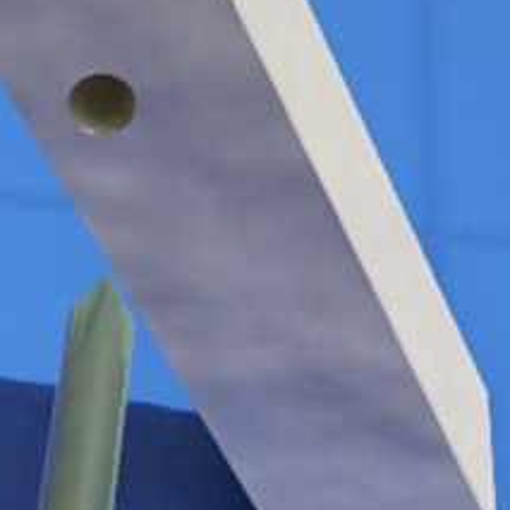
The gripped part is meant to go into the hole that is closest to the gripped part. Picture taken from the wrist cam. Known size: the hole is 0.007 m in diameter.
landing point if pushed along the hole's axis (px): x=131, y=114
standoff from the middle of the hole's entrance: 28.0 mm
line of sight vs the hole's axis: 31°
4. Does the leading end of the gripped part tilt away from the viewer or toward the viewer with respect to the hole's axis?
toward
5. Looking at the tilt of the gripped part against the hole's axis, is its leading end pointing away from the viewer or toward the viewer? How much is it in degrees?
toward, 6°
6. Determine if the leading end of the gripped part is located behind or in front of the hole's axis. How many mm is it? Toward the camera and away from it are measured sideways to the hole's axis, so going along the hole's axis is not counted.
behind, 0.6 mm
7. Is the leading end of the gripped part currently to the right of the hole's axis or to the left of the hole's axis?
right
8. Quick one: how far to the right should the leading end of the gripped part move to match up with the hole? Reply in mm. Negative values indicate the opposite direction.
-3.2
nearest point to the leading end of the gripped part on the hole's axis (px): x=73, y=271
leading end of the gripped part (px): x=106, y=281
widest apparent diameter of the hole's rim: 69 px
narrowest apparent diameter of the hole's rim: 61 px
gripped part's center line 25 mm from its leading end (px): x=79, y=488
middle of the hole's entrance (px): x=101, y=104
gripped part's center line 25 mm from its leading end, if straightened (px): x=78, y=464
